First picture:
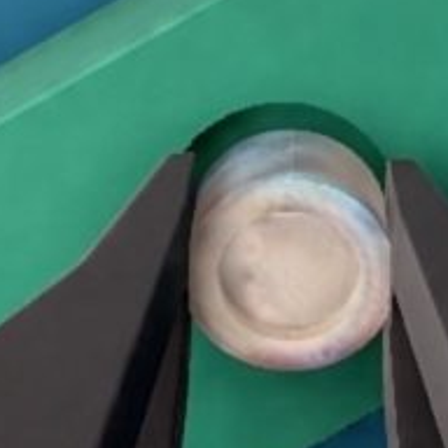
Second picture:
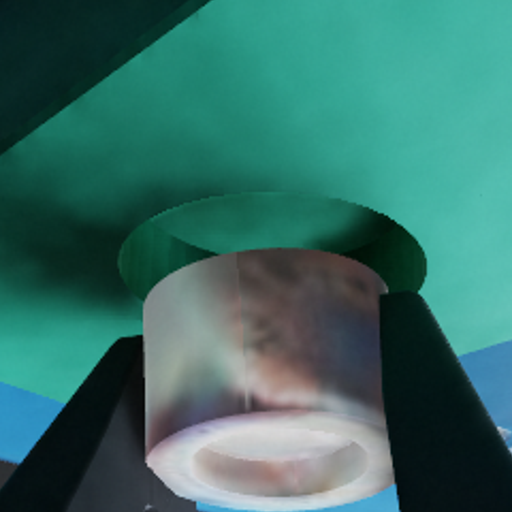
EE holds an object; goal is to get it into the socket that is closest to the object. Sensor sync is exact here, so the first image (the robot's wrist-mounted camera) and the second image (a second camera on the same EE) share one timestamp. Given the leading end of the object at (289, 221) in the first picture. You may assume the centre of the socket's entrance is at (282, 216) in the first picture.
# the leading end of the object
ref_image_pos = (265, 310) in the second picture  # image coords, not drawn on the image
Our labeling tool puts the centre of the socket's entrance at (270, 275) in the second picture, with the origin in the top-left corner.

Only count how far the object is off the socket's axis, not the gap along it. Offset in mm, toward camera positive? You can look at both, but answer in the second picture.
-0.9 mm

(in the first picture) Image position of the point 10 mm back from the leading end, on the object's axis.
(290, 262)

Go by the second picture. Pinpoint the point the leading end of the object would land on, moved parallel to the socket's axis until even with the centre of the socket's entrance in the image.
(266, 279)

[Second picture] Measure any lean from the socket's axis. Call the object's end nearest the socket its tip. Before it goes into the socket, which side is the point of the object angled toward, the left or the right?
It's angled toward the left.

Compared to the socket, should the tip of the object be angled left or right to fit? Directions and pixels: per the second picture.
Right.

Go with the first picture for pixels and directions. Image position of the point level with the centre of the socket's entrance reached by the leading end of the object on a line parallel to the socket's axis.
(287, 209)

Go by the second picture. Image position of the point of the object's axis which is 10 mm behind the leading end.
(272, 414)

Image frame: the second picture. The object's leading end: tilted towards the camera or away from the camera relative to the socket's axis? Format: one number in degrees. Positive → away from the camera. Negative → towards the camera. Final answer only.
+1

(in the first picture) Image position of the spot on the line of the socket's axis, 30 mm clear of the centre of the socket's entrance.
(309, 349)

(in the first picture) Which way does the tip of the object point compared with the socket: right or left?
Right

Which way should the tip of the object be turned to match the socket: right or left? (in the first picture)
Left
